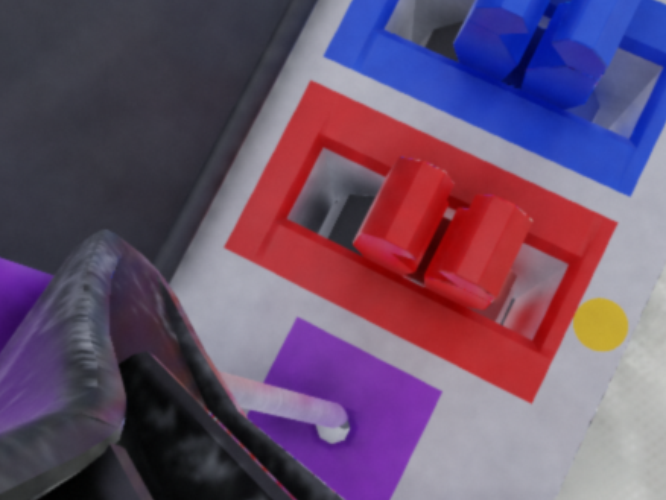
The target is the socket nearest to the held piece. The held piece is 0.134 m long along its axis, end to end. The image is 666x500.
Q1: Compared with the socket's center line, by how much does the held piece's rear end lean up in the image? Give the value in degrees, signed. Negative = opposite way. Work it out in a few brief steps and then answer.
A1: Leading end at (341, 417)
30 mm back along its center line: (273, 400)
If it were straight, that would be at (336, 422)
The difference has a component of 21.2 px up in the image
At about 5.68 px/mm, that's 21.2 / 5.68 = 3.7 mm
Its rear end leans asin(3.7 / 30) = 7° that way, so its leading end points down in the image
Final answer: +7
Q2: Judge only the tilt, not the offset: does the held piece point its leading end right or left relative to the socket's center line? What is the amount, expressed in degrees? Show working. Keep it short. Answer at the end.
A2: Leading end at (341, 417)
30 mm back along its center line: (273, 400)
If it were straight, that would be at (336, 422)
The difference has a component of 63.0 px left
At about 5.55 px/mm, that's 63.0 / 5.55 = 11.4 mm
Its rear end leans asin(11.4 / 30) = 22° that way, so its leading end points right
Final answer: 22° right
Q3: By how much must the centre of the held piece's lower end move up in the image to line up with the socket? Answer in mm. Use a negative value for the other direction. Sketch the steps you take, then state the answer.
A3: Leading end at (341, 417), socket at (332, 426)
Gap along the axis ≈ 3.9 mm
Pushed straight in, it lands at (342, 417)
Its miss has a component of 9.7 px up in the image
Scale that way ≈ 4.9 px/mm
Offset = 9.7 / 4.9 = 2.0 mm
Final answer: -2.0
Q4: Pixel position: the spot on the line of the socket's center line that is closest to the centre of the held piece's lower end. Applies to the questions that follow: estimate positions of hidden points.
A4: (331, 427)
